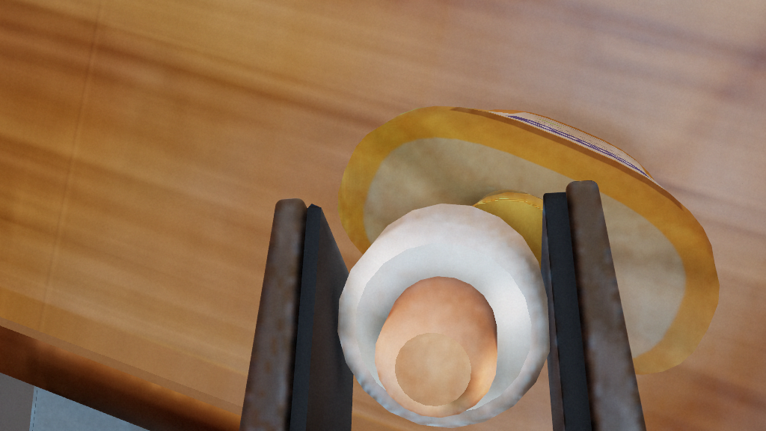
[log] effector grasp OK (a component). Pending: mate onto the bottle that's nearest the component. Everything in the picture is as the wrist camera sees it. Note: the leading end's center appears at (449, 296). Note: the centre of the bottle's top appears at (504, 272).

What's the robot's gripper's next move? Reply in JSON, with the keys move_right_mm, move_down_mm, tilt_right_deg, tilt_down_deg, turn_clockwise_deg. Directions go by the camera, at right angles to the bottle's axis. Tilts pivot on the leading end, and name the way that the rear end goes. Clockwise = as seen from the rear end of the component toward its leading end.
{"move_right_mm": 8.2, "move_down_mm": -2.9, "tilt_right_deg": -6, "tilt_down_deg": -2, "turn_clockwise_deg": 0}
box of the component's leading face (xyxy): [357, 203, 544, 386]
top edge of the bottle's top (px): (506, 199)
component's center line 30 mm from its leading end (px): (436, 353)
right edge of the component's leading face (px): (545, 299)
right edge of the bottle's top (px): (580, 276)
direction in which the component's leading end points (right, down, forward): [0.14, -0.15, 0.98]

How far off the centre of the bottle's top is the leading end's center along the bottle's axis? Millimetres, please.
Can't tell exactly from nearly end-on: about 2 to 17 mm. A side view would settle it.
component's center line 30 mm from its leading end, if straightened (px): (411, 345)
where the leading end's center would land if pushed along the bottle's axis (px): (457, 286)
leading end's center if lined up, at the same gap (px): (499, 281)
